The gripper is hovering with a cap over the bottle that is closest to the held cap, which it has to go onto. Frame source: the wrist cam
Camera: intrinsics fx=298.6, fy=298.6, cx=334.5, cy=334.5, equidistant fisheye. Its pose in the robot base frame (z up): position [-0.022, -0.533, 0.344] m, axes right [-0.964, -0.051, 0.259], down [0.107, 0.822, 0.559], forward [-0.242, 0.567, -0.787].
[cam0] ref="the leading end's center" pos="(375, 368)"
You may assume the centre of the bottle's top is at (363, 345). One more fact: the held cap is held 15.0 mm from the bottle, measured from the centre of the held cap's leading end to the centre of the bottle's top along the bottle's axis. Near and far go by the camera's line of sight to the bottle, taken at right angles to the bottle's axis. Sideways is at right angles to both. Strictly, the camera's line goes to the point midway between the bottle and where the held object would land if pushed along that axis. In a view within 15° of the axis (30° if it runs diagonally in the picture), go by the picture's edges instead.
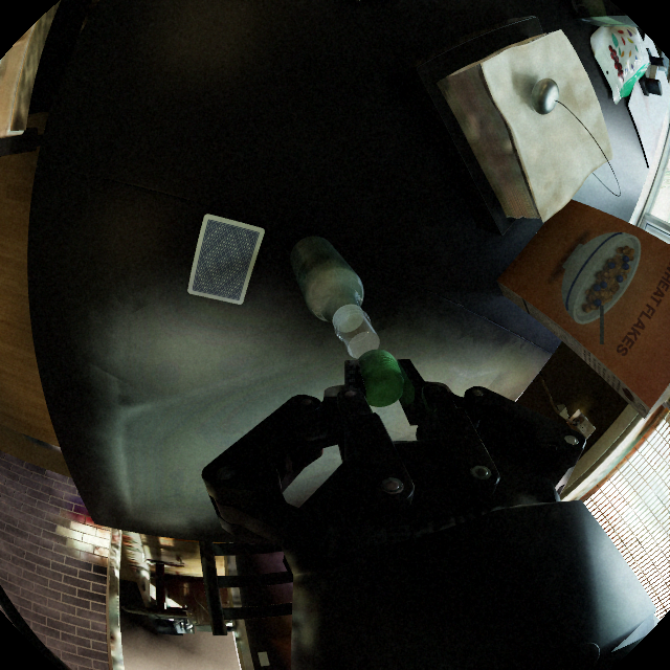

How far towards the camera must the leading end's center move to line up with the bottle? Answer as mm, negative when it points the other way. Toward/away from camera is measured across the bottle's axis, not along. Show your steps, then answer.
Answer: Leading end at (375, 368), bottle at (363, 345)
Gap along the axis ≈ 15.0 mm
Pushed straight on, it lands at (367, 352)
Its miss has a component of 7.8 px further from the camera
Scale that way ≈ 1.18 px/mm
Offset = 7.8 / 1.18 = 6.6 mm
Answer: 6.6
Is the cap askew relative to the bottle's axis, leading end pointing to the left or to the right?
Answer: Right
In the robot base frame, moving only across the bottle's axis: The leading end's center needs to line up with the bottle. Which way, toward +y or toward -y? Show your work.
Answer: Move to the right ≈ 0.5 mm, along [-0.87, -0.49, 0.00]
Move further from the camera ≈ -6.6 mm, along [-0.49, 0.87, 0.00]
y: 0.5 × -0.49 + -6.6 × 0.87 = -6.0 mm
Answer: -y
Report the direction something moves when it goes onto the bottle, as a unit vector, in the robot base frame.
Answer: [0.00, 0.00, -1.00]
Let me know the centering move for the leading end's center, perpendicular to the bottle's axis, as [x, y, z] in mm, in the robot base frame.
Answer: [2.8, -6.0, 0.0]
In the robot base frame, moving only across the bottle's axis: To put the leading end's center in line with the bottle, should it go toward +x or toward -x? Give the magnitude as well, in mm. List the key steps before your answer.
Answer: Move to the right ≈ 0.5 mm, along [-0.87, -0.49, 0.00]
Move further from the camera ≈ -6.6 mm, along [-0.49, 0.87, 0.00]
x: 0.5 × -0.87 + -6.6 × -0.49 = 2.8 mm
Answer: +x, 2.8 mm
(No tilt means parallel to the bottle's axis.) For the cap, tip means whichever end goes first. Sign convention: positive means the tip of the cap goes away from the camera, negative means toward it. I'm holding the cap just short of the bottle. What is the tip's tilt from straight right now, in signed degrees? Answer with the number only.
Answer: 16
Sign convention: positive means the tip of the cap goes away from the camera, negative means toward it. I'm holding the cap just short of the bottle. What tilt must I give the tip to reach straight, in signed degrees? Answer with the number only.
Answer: -16
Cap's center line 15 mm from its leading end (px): (379, 381)
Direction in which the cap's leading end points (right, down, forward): [-0.04, -0.40, 0.92]
